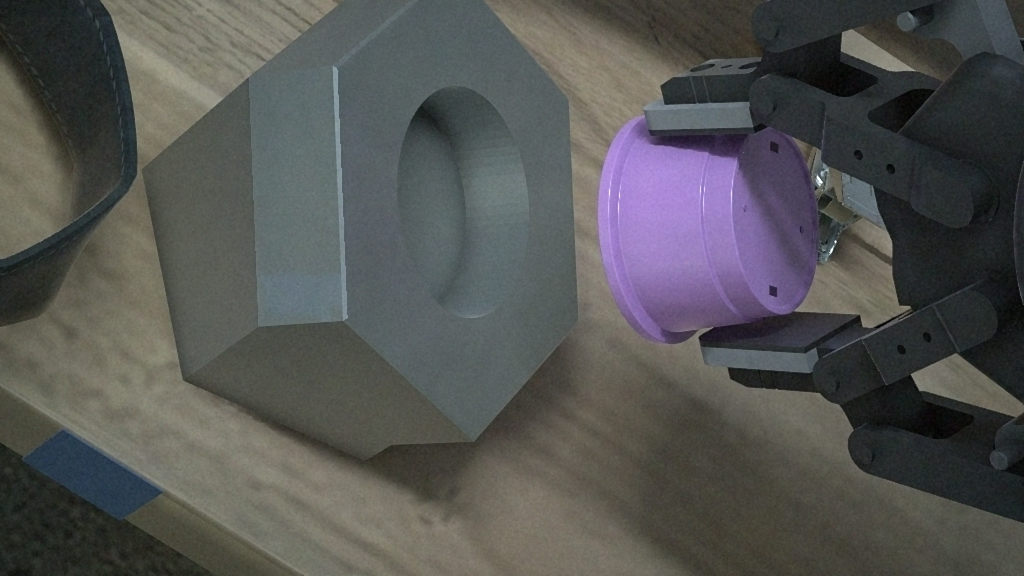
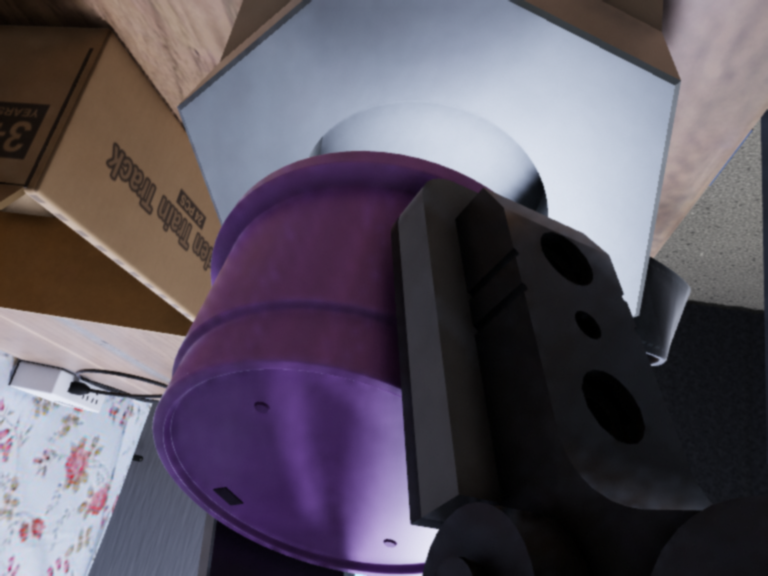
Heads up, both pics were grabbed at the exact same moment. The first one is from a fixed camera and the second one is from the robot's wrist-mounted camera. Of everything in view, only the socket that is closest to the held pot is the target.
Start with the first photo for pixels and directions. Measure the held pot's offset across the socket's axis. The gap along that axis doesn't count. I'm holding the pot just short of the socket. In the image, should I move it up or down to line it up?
up
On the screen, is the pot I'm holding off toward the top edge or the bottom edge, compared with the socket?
bottom
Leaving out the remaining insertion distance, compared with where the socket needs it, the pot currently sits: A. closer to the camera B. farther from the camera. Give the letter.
B
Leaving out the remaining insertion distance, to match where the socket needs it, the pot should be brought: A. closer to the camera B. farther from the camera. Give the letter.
A
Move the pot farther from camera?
No
